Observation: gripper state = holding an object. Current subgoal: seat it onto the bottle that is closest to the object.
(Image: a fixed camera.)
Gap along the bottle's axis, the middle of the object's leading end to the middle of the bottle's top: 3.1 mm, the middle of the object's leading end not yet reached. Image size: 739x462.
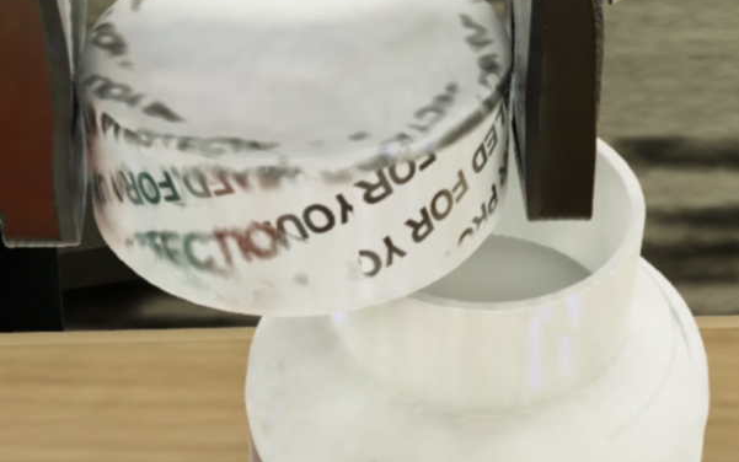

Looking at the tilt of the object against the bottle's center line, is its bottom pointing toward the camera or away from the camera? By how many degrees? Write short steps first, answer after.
If it were straight, the object would be seen about 50° from end-on
It's seen about 55° from end-on
Its top leans 55 - 50 = 5° away from the camera, so its bottom points toward the camera
So: Toward, 5°

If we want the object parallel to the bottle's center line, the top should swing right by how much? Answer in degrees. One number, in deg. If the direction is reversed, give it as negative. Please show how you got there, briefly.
Bottom at [302, 202]
10 mm back along its center line: [298, 114]
If it were straight, that would be at [301, 119]
The difference has a component of 3.2 px left
At about 11.0 px/mm, that's 3.2 / 11.0 = 0.3 mm
Its top leans asin(0.3 / 10) = 2° that way, so its bottom points right
So: 2

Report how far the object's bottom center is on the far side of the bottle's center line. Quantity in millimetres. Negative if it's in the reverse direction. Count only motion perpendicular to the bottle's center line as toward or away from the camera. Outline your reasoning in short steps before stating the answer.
Bottom at [302, 202], bottle at [486, 204]
Gap along the axis ≈ 3.1 mm
Pushed straight on, it lands at [302, 228]
Its miss has a component of 25.6 px toward the camera
Scale that way ≈ 6.78 px/mm
Offset = 25.6 / 6.78 = 3.8 mm
So: -3.8

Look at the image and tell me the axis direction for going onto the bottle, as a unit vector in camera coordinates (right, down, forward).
[-0.08, 0.79, 0.61]

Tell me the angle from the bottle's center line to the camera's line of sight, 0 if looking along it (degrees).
50°
